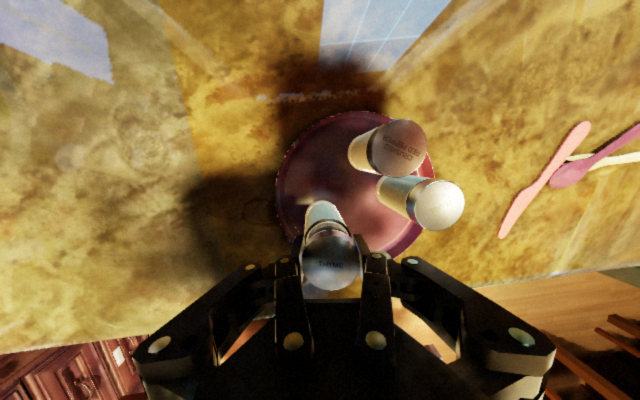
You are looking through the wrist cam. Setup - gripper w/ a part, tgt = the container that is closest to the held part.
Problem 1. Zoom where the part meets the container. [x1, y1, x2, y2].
[270, 220, 370, 320]
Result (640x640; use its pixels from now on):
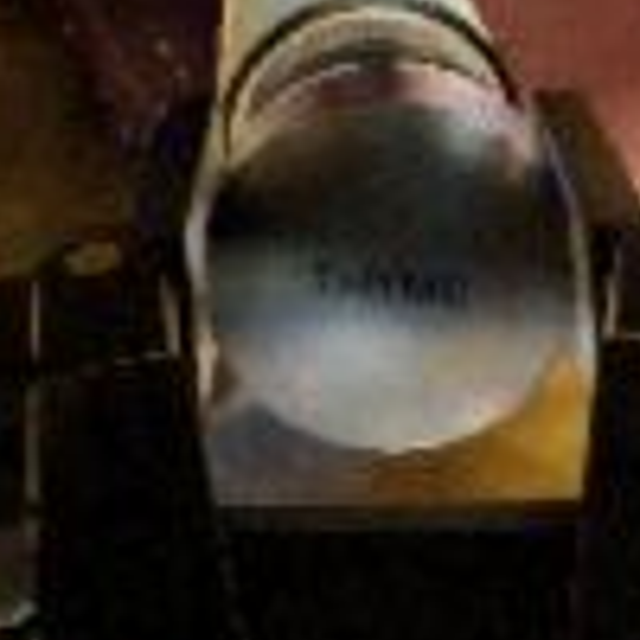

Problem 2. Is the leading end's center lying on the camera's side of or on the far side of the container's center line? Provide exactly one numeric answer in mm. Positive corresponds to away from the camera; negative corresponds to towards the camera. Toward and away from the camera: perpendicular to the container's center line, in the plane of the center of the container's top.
1.5

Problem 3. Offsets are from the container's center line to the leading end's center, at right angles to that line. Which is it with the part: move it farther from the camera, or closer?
Move it closer to the camera, 1.5 mm.

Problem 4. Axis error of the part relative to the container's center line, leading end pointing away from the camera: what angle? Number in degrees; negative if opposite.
2

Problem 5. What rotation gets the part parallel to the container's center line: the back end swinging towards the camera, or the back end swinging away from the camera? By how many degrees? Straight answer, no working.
away, 2°

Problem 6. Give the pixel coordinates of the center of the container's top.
x=377, y=173

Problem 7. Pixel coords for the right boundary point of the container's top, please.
x=517, y=141

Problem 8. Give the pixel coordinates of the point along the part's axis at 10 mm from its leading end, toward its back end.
x=388, y=271

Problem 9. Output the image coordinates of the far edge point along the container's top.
x=406, y=299

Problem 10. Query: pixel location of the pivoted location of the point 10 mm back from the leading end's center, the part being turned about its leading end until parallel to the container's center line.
x=396, y=272

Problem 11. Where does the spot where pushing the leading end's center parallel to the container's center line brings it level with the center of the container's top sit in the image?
x=376, y=184

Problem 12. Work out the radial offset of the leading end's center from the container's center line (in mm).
1.6 mm

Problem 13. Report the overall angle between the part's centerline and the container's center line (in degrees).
5°
